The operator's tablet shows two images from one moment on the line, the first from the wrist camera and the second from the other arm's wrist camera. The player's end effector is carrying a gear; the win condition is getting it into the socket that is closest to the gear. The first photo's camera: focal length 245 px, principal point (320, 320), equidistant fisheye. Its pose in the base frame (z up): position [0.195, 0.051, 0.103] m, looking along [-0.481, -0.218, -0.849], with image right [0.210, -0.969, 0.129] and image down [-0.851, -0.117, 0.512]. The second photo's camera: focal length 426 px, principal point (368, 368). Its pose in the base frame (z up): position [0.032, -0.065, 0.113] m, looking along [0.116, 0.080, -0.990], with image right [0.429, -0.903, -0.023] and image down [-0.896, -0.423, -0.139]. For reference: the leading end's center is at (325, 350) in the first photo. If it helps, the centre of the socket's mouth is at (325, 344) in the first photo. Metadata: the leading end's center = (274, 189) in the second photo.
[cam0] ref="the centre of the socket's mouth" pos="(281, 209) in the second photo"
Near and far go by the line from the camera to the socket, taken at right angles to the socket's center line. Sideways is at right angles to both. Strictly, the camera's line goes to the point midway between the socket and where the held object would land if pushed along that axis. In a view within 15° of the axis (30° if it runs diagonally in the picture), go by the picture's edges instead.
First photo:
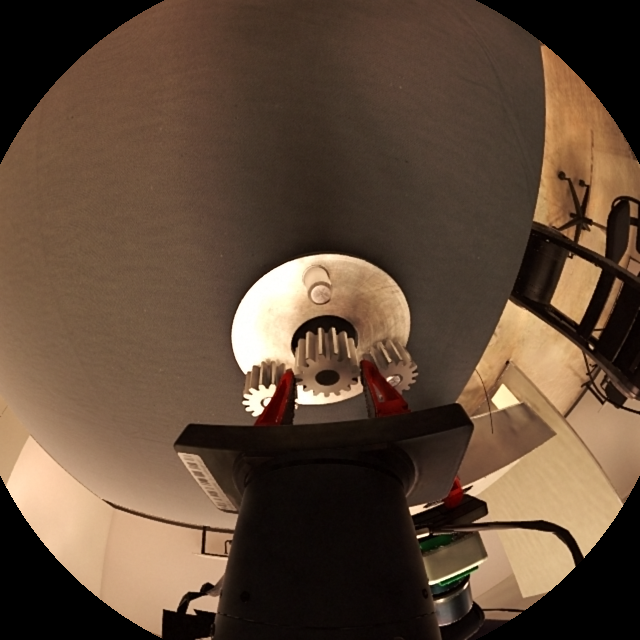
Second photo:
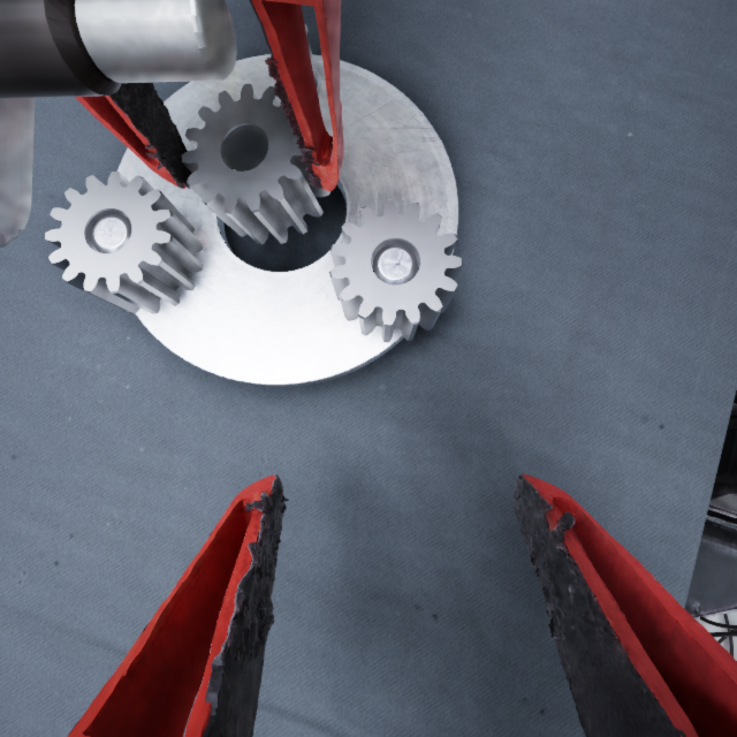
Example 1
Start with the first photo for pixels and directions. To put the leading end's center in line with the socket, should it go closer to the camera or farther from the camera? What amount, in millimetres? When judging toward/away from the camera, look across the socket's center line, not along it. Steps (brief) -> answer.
The first photo: leading end at (325, 350), socket at (325, 344)
The second photo: leading end at (274, 189), socket at (281, 209)
Let g be the gap along the axis, d the offset away from the first photo's camera, and s the offset to the right in the first photo
s ≈ -0.6 mm
In the first photo it looks 4.2 mm out along the axis: 0.61 g + 0.79 d = 4.2
In the second photo it looks 7.1 mm out along the axis: 0.51 g - 0.77 d - 0.37 s = 7.1
Solving: g = 9.9 mm, d = -2.4 mm
Final answer: Farther, 2.4 mm
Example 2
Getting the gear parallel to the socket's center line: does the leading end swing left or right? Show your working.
Leading end at (325, 350)
20 mm back along its center line: (327, 371)
If it were straight, that would be at (330, 369)
The difference has a component of 3.7 px left
At about 1.55 px/mm, that's 3.7 / 1.55 = 2.4 mm
Its tail end leans asin(2.4 / 20) = 7° that way, so its leading end points right
Final answer: Left
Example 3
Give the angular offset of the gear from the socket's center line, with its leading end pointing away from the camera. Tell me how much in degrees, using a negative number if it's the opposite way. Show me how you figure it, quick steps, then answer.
If it were straight, the gear would be seen about 39° from end-on
It's seen about 43° from end-on
Its tail end leans 43 - 39 = 4° farther from the camera, so its leading end points closer to the camera
Final answer: -4
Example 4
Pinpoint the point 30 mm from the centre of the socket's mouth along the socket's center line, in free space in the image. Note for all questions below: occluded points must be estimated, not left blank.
(331, 372)
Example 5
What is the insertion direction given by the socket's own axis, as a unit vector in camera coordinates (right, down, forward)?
[-0.13, -0.51, 0.85]
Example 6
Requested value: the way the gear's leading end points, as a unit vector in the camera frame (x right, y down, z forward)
[-0.02, -0.58, 0.82]
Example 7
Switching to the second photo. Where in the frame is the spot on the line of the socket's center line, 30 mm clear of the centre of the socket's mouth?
(260, 161)
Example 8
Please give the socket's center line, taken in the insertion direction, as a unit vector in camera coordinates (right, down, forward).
[0.02, 0.14, 0.99]
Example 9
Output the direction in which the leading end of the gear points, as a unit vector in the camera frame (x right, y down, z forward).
[0.14, 0.09, 0.99]
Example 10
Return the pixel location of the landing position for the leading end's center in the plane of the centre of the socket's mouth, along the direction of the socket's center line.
(280, 203)
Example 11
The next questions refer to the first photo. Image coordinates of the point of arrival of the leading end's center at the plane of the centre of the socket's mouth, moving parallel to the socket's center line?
(323, 342)
